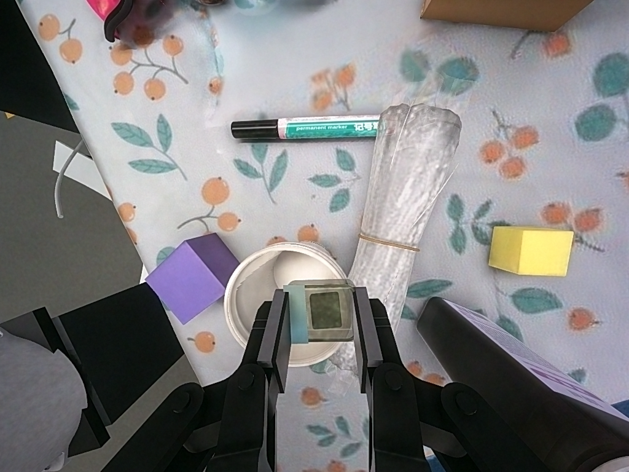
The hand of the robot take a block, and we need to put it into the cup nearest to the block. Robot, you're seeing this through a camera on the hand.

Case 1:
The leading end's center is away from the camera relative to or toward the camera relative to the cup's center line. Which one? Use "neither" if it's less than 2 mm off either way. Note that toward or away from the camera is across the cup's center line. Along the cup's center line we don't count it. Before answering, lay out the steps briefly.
Leading end at (322, 304), cup at (287, 309)
Gap along the axis ≈ 12.7 mm
Pushed straight in, it lands at (323, 295)
Its miss has a component of 24.2 px toward the camera
Scale that way ≈ 1.65 px/mm
Offset = 24.2 / 1.65 = 14.7 mm
So: Toward
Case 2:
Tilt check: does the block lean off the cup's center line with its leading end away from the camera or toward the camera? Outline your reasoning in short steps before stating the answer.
Leading end at (322, 304)
10 mm back along its center line: (321, 311)
If it were straight, that would be at (321, 312)
The difference has a component of 1.7 px toward the camera
At about 1.99 px/mm, that's 1.7 / 1.99 = 0.9 mm
Its rear end leans asin(0.9 / 10) = 5° that way, so its leading end points away from the camera
So: Away
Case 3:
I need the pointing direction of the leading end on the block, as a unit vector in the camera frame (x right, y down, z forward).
[0.07, -0.03, 1.00]
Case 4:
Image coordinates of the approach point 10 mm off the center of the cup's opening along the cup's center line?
(283, 317)
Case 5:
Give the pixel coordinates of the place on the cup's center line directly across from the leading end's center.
(282, 319)
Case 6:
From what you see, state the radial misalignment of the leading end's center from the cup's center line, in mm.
23.0 mm
